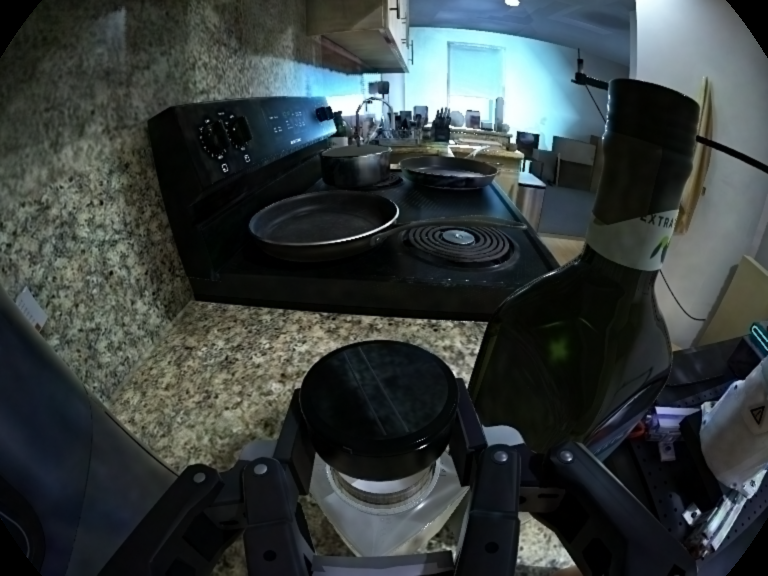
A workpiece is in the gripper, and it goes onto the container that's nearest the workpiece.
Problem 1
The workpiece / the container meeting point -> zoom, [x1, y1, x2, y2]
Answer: [300, 300, 510, 510]
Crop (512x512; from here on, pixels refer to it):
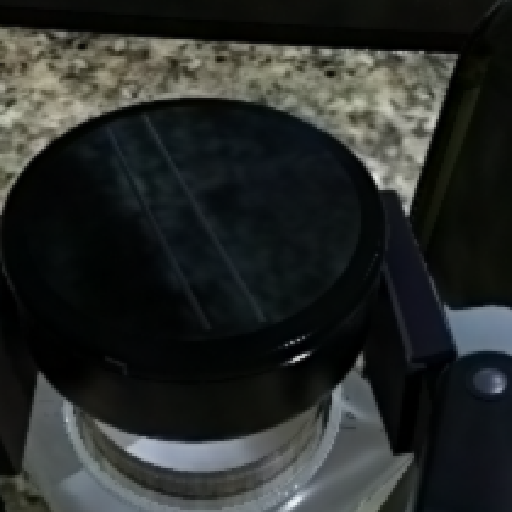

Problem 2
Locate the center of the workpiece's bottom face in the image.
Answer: [195, 293]

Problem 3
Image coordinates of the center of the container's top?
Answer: [200, 355]

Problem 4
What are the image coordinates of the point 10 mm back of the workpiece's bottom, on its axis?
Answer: [194, 250]

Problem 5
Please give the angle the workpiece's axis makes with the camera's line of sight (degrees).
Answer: 39

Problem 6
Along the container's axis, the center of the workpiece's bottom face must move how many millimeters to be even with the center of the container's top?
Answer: 24 mm

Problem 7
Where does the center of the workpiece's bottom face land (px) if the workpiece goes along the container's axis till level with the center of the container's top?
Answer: [199, 360]

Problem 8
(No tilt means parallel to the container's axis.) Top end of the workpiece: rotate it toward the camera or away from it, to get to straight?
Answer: Toward

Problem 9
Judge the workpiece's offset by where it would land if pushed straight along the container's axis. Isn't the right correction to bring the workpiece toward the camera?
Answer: No

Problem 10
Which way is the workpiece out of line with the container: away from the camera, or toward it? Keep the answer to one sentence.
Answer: It is out of line toward the camera.
